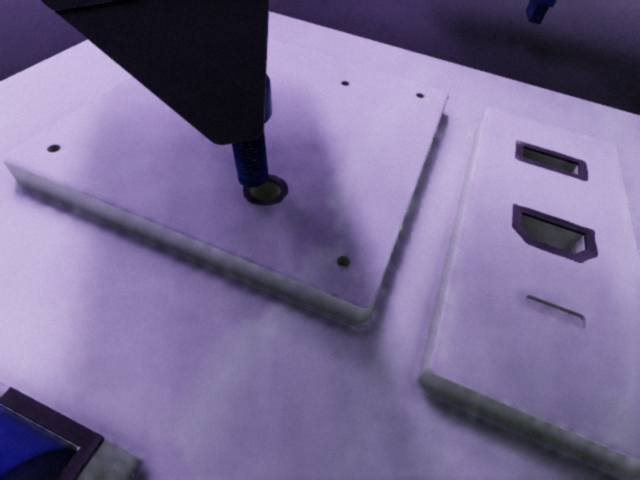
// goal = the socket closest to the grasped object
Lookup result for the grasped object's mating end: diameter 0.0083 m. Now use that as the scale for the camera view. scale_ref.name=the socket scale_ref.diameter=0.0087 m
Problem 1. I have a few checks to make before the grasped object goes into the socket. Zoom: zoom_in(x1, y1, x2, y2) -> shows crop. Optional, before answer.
zoom_in(190, 140, 300, 250)
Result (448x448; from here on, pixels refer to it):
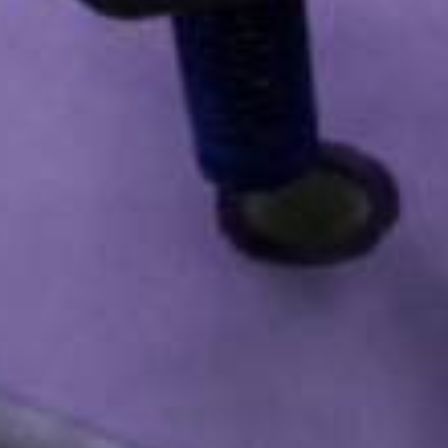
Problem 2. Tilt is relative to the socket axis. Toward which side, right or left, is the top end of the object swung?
left
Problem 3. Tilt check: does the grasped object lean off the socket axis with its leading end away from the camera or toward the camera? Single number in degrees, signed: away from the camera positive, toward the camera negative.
1
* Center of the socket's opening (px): (307, 200)
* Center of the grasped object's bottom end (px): (258, 152)
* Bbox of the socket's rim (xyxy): [243, 158, 370, 245]
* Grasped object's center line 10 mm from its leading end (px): (241, 34)
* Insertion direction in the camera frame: [-0.10, 0.62, 0.78]
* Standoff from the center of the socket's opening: 4 mm
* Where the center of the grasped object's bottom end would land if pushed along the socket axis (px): (260, 199)
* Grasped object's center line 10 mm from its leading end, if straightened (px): (252, 31)
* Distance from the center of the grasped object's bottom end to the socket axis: 3 mm
